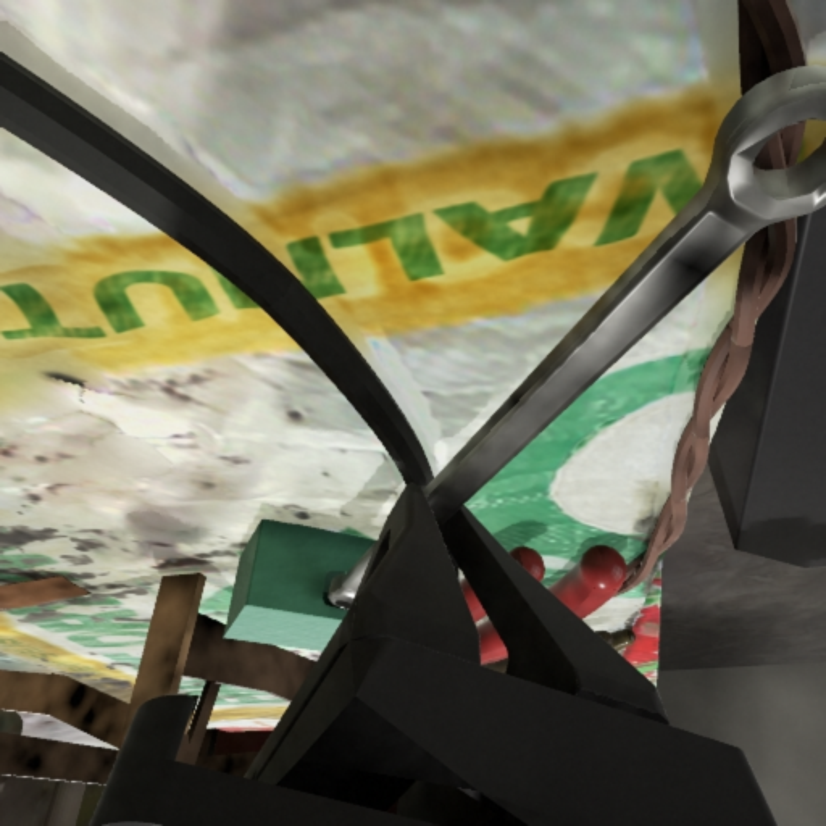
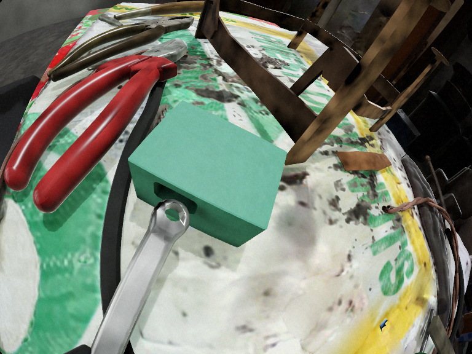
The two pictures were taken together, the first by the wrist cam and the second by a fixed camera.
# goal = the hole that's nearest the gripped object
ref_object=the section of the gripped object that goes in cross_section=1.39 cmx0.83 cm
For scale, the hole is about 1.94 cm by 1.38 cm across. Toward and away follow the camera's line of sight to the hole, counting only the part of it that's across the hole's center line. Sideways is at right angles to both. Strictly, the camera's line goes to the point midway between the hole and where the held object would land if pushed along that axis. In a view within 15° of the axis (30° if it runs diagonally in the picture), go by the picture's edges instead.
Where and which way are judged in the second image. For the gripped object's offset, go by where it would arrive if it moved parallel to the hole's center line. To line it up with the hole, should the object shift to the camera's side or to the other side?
the other side

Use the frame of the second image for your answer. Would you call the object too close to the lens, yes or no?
Yes

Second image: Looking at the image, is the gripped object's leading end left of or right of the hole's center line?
right

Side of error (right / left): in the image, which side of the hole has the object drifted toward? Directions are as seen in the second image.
Right

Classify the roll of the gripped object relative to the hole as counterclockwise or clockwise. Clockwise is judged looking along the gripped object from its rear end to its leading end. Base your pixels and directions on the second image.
clockwise

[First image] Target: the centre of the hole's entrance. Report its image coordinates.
(349, 591)

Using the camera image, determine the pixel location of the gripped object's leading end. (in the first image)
(342, 598)

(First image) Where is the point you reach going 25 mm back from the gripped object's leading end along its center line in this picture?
(367, 574)

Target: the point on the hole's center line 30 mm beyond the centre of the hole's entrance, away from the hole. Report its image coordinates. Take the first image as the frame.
(379, 562)

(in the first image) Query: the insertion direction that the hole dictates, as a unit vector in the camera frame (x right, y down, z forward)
[-0.41, 0.53, 0.74]

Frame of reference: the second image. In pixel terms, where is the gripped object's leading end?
(178, 203)

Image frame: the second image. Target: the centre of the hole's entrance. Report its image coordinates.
(174, 199)

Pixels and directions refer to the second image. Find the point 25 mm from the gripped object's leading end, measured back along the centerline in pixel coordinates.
(147, 263)

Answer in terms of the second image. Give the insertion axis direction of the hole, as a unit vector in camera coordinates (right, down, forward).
[0.33, -0.74, 0.59]

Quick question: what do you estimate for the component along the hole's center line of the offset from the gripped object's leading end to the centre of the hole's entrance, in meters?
0.0026

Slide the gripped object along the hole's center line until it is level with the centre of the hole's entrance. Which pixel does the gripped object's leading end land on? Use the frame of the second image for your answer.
(181, 198)

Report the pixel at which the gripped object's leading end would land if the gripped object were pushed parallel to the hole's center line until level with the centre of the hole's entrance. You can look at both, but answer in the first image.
(340, 600)
